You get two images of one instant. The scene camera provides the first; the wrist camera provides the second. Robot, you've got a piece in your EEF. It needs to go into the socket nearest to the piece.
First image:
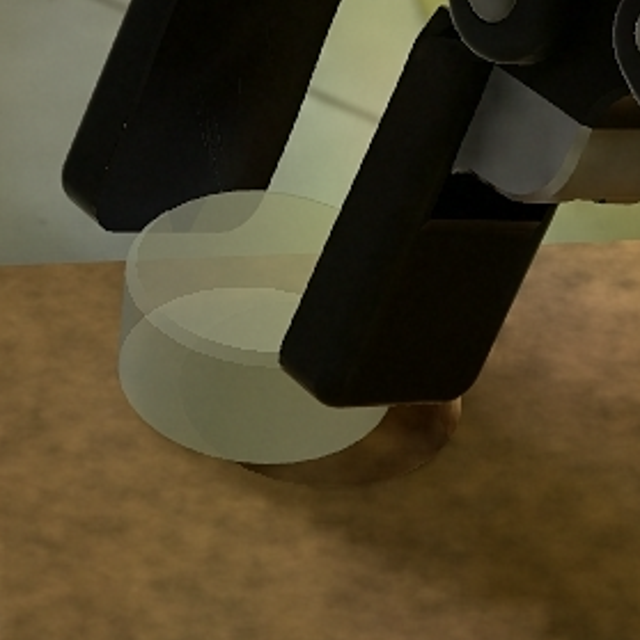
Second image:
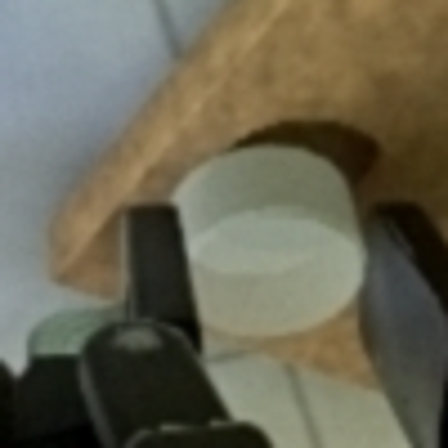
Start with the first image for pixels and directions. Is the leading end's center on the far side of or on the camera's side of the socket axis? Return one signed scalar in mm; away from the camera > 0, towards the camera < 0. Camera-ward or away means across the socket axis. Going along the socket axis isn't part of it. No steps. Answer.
0.9
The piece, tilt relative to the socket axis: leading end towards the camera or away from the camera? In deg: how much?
towards, 1°
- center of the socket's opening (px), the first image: [321, 390]
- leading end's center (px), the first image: [256, 372]
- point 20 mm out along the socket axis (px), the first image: [338, 233]
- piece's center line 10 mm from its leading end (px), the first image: [265, 293]
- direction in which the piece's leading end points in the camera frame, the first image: [-0.15, 0.77, 0.62]
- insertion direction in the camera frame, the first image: [-0.15, 0.75, 0.64]
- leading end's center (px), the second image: [258, 213]
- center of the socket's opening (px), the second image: [295, 190]
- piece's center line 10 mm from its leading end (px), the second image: [268, 264]
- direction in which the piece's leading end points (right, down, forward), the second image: [-0.03, -0.66, 0.75]
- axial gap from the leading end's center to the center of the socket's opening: 0.7 mm
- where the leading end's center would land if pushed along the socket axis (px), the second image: [258, 210]
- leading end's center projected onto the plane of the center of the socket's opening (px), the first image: [256, 377]
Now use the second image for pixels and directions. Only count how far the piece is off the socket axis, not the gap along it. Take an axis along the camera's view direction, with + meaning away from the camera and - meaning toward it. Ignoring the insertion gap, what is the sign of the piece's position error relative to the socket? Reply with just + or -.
+
